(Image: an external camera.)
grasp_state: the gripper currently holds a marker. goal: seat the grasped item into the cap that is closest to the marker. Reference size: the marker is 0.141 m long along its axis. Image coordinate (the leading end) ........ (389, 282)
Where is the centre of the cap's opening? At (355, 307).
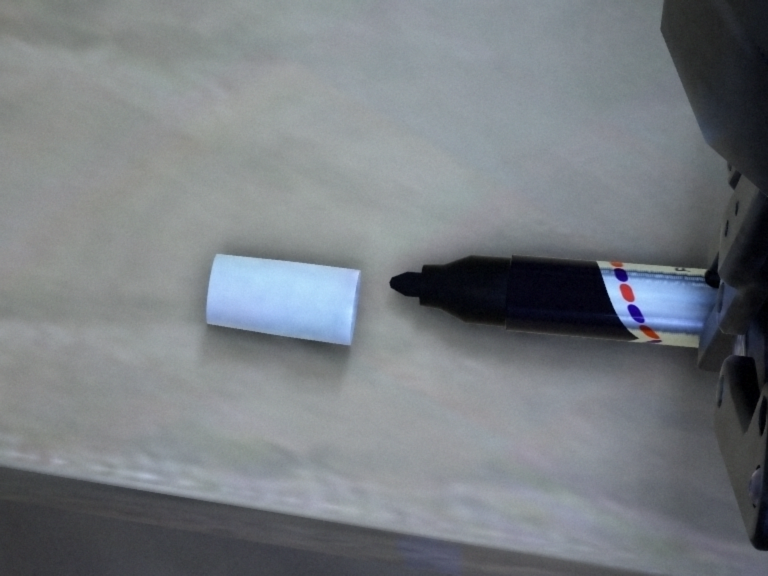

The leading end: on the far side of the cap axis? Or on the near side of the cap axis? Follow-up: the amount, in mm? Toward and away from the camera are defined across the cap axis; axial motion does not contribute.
Hard to tell from this view: probably between 1.0 mm to the far side and 15.0 mm to the far side. I'd look again from closer, or from another side.

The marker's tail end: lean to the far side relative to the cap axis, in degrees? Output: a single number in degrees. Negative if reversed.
-4.7

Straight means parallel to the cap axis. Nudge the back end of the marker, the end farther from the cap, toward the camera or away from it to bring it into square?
Away from it

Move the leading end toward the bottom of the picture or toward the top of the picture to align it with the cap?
down

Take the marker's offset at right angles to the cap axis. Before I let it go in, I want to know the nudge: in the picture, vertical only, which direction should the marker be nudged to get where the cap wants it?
Down

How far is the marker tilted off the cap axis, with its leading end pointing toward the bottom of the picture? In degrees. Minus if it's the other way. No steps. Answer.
+2.7

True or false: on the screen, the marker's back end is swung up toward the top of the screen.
True
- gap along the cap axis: 5.5 mm
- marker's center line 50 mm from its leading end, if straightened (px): (647, 316)
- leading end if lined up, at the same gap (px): (383, 311)
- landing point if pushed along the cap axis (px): (360, 278)
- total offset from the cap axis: 8.5 mm
